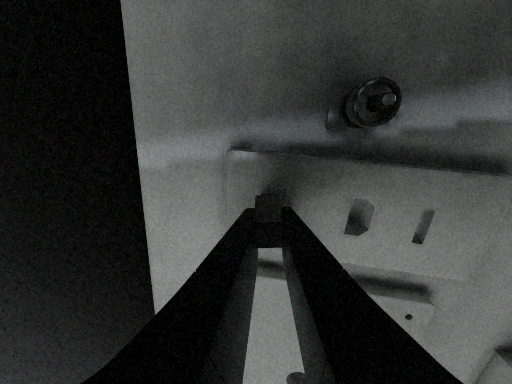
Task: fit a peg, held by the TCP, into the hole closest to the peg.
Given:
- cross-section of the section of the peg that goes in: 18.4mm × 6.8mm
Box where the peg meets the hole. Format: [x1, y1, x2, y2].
[230, 160, 330, 260]
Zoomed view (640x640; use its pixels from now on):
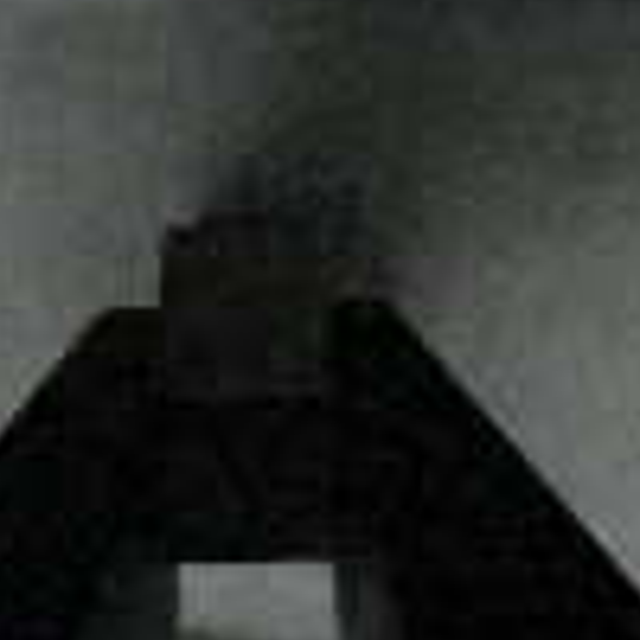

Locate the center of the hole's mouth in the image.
[300, 301]

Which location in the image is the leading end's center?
[251, 333]

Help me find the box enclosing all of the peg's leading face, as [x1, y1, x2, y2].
[197, 209, 303, 451]

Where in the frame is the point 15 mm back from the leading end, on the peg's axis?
[248, 408]

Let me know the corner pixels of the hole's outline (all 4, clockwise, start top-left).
[263, 169], [369, 181], [336, 427], [236, 413]

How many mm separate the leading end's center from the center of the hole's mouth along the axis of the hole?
1.2 mm

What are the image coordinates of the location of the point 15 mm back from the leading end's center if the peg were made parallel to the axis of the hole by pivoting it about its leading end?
[232, 428]

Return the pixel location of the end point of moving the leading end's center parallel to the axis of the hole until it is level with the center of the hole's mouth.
[252, 326]

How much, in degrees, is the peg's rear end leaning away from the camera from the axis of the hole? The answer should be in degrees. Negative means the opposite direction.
-6

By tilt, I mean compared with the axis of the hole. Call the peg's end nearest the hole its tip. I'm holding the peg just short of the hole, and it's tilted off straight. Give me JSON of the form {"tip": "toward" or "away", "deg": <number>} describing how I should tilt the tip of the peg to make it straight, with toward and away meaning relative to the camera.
{"tip": "toward", "deg": 6}

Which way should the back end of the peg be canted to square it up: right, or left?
It should be canted left.

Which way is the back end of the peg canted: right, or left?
It's canted right.

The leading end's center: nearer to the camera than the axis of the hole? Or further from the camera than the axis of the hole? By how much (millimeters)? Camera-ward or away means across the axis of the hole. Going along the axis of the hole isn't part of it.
2.6 mm further

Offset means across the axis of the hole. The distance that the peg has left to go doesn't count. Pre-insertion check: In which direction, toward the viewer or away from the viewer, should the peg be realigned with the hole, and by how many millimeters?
Toward the viewer, 2.6 mm

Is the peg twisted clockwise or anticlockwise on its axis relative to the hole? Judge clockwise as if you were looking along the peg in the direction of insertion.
Anticlockwise

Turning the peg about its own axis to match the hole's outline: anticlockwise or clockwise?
Clockwise
